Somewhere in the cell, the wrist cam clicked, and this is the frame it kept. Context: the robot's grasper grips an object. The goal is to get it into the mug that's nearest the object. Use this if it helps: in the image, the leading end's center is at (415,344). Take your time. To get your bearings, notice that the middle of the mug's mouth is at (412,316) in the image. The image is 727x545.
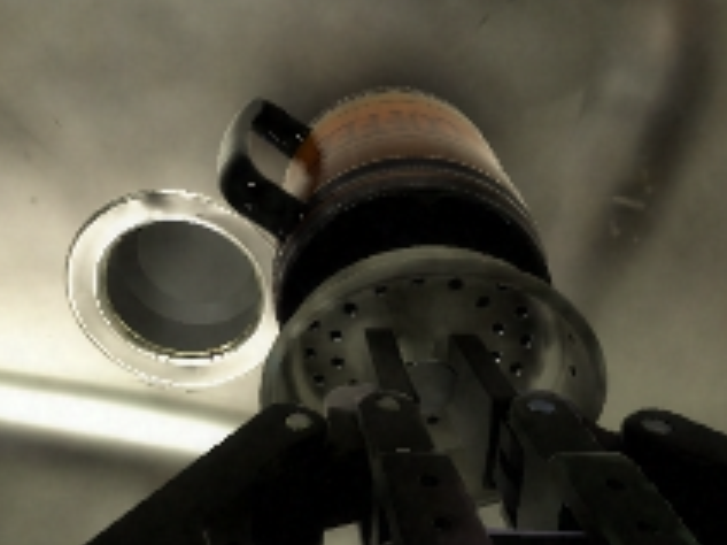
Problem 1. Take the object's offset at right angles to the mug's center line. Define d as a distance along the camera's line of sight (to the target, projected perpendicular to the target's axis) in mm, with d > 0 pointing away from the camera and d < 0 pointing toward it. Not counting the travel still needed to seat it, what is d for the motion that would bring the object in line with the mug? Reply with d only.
6
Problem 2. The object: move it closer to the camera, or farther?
Farther
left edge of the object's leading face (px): (302,364)
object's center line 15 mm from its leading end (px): (423,384)
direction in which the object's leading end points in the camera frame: [0.05, -0.52, 0.85]
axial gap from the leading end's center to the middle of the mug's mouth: 23 mm
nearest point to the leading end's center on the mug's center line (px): (422,362)
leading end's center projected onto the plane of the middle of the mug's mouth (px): (406,300)
